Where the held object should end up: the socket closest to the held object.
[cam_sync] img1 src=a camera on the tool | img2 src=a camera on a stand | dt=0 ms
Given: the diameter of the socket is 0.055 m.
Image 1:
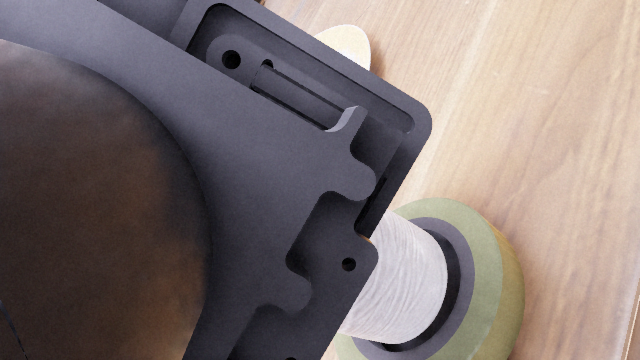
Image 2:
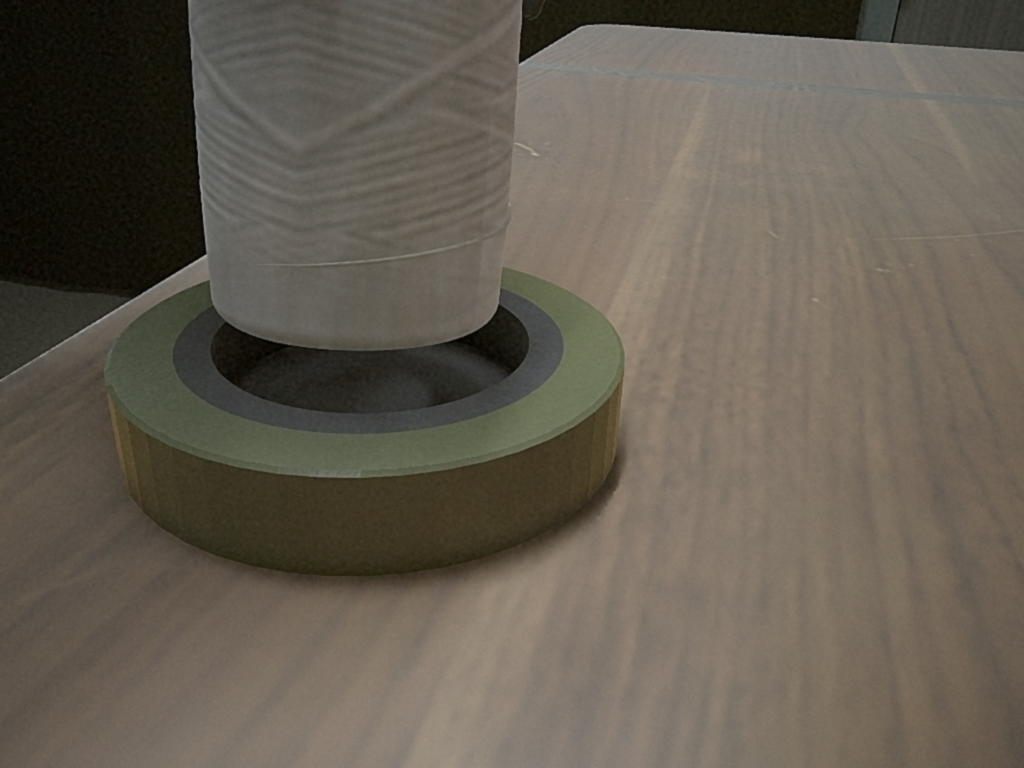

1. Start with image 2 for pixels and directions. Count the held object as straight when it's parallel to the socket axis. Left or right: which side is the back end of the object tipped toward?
Right

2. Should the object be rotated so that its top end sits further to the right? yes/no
no

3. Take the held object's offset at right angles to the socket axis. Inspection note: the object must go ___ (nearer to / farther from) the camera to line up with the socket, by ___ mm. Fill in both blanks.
Nearer to, 1 mm

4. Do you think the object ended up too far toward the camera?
No

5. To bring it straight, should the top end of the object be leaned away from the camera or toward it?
Lean it 7 degrees toward the camera.

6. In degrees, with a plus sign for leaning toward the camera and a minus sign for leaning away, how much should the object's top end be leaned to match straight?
+7°

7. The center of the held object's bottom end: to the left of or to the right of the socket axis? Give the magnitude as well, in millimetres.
2 mm left

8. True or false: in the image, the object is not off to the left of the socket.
False
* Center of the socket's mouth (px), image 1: [403, 286]
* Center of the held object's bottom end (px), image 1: [402, 284]
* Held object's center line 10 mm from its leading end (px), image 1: [385, 278]
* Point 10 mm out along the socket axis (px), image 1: [388, 277]
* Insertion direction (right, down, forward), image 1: [0.71, 0.51, 0.48]
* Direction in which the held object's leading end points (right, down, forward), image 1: [0.76, 0.39, 0.53]
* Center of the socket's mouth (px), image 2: [373, 336]
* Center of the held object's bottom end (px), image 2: [358, 313]
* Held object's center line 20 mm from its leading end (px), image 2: [358, 198]
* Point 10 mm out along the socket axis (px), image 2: [371, 283]
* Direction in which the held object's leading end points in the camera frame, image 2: [-0.06, 0.94, 0.34]
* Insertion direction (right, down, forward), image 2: [-0.03, 0.89, 0.46]
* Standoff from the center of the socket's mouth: 4 mm
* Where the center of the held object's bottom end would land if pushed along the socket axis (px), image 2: [359, 334]
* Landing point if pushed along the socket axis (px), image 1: [407, 288]
